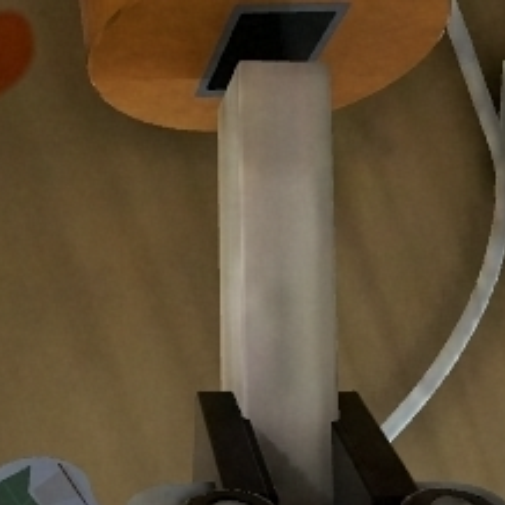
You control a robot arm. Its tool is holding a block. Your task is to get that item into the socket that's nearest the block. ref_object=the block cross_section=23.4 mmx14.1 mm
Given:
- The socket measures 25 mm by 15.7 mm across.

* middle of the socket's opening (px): (267, 53)
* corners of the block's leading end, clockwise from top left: (238, 59), (330, 61), (298, 110), (217, 108)
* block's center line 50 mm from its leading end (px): (276, 396)
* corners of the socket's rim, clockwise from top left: (240, 12), (337, 11), (291, 87), (205, 90)
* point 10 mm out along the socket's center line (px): (276, 107)
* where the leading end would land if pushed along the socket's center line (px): (263, 43)
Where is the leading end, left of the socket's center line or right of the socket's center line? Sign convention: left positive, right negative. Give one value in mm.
0.5
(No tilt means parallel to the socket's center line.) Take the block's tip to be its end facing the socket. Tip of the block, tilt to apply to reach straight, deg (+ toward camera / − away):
-7°
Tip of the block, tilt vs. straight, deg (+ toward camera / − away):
7°
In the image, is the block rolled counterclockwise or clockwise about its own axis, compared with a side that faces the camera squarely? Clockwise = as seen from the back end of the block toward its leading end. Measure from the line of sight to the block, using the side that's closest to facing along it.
clockwise
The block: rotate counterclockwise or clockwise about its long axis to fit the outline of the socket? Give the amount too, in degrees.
clockwise, 6 degrees
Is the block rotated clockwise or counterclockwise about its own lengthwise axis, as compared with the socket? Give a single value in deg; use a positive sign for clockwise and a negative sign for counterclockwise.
-6
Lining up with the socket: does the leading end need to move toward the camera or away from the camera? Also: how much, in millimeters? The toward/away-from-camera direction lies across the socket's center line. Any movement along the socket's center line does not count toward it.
away, 3.5 mm
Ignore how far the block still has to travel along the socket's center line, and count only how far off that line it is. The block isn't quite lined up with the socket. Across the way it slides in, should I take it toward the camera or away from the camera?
away
